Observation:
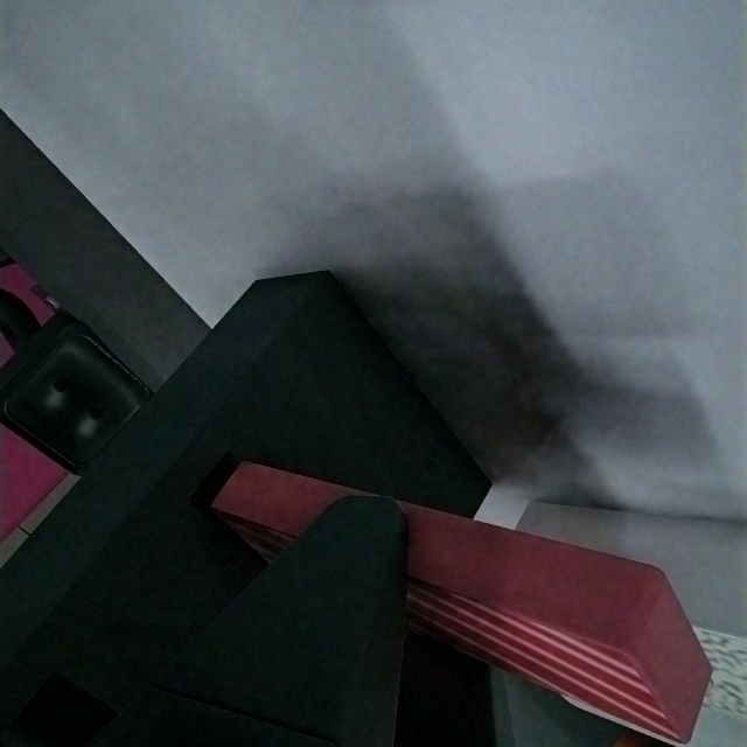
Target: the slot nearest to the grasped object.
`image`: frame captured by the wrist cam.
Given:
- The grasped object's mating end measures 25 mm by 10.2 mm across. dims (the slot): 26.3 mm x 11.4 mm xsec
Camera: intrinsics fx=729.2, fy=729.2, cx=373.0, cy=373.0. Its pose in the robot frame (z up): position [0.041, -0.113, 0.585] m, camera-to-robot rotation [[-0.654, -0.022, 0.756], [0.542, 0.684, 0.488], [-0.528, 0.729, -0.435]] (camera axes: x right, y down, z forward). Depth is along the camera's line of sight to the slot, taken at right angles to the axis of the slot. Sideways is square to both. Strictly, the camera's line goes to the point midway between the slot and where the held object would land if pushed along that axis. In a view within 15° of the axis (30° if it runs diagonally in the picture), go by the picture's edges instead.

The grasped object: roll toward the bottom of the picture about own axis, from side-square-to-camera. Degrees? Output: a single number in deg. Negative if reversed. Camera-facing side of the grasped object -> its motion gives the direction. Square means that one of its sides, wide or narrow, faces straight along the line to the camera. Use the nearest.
-19

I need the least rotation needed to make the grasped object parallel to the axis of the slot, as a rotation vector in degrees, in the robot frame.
[0, 1, 5]

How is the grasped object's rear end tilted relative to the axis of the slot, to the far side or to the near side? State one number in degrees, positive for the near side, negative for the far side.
-6

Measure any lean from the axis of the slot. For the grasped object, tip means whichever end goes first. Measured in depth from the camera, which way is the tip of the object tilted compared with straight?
Toward the camera

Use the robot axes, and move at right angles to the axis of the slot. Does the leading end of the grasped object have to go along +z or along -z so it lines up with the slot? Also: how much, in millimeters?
0.0 mm

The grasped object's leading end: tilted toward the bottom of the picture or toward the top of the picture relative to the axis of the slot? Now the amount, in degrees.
1° up

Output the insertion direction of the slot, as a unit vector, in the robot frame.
[1.00, 0.00, 0.00]
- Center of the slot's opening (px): (254,518)
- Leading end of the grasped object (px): (264,521)
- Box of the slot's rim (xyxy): [188, 450, 312, 582]
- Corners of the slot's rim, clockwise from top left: (228,450), (312,533), (279,582), (188,500)
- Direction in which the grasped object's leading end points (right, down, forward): [-0.72, -0.07, 0.69]
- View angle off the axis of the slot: 34°
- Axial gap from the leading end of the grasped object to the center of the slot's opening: 3.4 mm
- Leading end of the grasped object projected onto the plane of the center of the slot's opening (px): (254,518)
